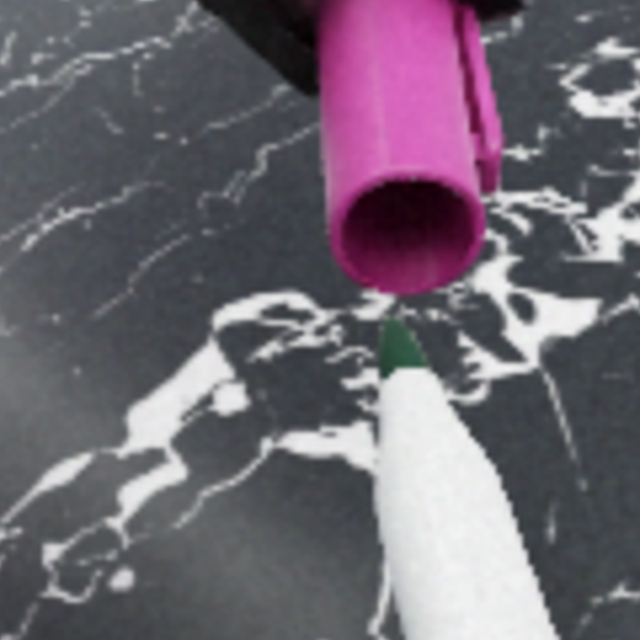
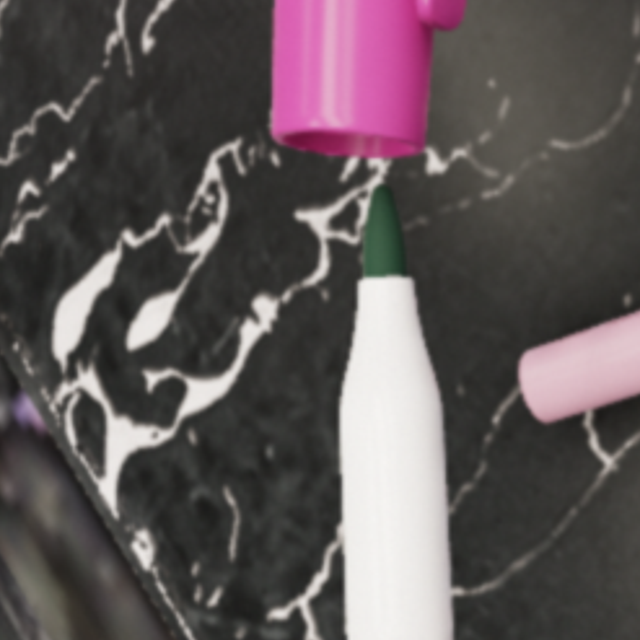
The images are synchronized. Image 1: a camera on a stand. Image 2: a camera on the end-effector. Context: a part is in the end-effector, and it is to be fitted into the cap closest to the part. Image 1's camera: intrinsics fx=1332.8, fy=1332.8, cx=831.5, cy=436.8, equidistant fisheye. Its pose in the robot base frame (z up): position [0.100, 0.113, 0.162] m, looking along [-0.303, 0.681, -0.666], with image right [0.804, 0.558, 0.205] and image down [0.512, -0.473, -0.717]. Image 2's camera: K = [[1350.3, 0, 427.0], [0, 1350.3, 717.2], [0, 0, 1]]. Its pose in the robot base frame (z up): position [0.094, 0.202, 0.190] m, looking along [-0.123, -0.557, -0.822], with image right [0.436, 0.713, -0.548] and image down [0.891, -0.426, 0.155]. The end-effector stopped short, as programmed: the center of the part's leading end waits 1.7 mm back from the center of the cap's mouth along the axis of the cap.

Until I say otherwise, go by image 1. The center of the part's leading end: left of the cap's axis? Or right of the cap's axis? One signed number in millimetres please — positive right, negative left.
-2

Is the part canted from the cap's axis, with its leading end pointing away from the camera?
no

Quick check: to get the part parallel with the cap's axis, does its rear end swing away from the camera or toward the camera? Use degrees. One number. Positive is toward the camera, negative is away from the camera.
2.7

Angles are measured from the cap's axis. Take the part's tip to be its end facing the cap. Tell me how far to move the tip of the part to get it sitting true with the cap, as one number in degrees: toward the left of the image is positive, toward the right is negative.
-5.1°

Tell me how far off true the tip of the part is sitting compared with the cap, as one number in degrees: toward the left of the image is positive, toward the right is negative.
5.1°

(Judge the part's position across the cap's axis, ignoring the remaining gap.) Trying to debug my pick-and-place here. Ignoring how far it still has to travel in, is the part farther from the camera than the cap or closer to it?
Farther

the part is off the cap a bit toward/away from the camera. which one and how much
away, 6 mm
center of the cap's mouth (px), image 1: (407, 235)
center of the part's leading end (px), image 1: (391, 321)
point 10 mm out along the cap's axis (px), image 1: (420, 330)
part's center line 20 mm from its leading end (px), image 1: (451, 543)
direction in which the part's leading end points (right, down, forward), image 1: [-0.39, -0.72, 0.58]
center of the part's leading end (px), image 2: (382, 183)
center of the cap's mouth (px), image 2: (348, 144)
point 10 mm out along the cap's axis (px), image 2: (341, 292)
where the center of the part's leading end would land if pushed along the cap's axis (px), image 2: (383, 159)
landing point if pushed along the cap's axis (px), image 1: (389, 306)
